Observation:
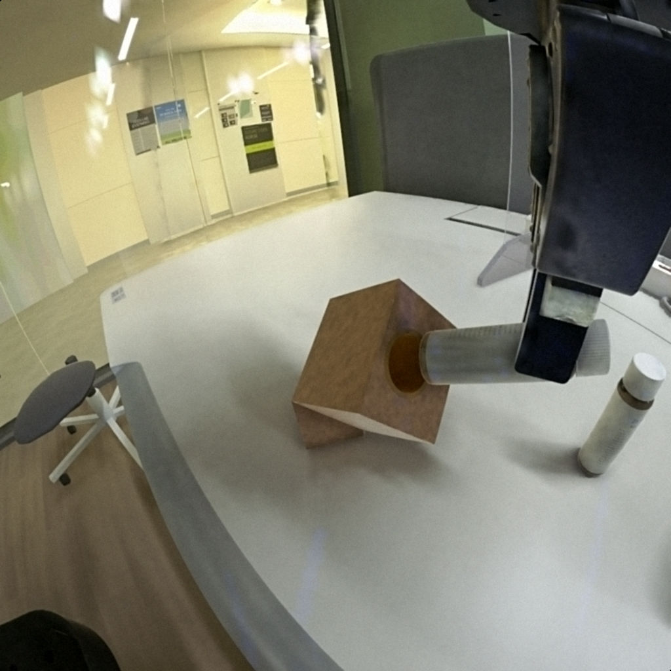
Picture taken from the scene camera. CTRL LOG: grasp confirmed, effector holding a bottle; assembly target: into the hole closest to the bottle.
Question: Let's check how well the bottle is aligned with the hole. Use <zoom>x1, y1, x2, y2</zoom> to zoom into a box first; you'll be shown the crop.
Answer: <zoom>300, 190, 600, 490</zoom>
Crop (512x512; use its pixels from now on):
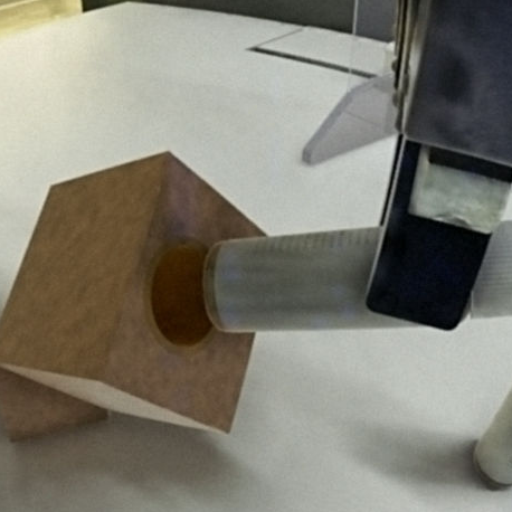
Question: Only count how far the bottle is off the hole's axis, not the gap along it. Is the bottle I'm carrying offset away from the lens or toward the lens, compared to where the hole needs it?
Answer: It's offset away from the lens.
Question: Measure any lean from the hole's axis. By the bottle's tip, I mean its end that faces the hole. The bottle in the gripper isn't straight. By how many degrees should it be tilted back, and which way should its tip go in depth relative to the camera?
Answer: 15.7°, tip away from the camera
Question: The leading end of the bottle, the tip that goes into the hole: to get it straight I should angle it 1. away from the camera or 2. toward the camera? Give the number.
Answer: 1
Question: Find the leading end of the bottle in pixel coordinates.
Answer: (219, 286)
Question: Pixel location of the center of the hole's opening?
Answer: (187, 296)
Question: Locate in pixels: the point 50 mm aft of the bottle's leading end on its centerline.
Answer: (411, 275)
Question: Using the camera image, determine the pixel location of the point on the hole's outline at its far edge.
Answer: (218, 294)
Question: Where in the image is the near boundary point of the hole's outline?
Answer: (150, 297)
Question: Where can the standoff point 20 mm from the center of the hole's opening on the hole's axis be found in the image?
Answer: (248, 294)
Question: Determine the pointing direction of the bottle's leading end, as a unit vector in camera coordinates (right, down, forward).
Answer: [-0.77, 0.08, 0.63]
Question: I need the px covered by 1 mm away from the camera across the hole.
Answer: 2.5
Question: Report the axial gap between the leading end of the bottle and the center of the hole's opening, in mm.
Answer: 6 mm
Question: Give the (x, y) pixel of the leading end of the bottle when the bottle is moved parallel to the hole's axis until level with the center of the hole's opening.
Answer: (201, 287)
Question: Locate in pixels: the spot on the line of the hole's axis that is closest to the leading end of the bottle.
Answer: (205, 295)
